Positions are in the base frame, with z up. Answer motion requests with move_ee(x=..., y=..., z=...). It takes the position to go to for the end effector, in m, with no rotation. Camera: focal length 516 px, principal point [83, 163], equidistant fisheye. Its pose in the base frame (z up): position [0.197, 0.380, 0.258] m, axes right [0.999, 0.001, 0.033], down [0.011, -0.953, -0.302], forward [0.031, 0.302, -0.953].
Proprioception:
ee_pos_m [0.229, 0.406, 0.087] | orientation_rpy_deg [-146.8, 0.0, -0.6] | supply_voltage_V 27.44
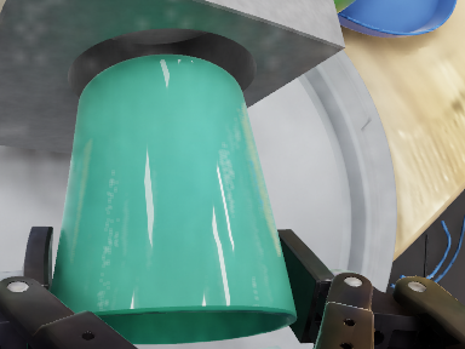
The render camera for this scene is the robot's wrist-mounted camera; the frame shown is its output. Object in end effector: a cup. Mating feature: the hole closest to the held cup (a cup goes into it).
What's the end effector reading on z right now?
0.087
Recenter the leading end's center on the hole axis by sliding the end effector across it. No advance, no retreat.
move_ee(x=0.228, y=0.406, z=0.094)
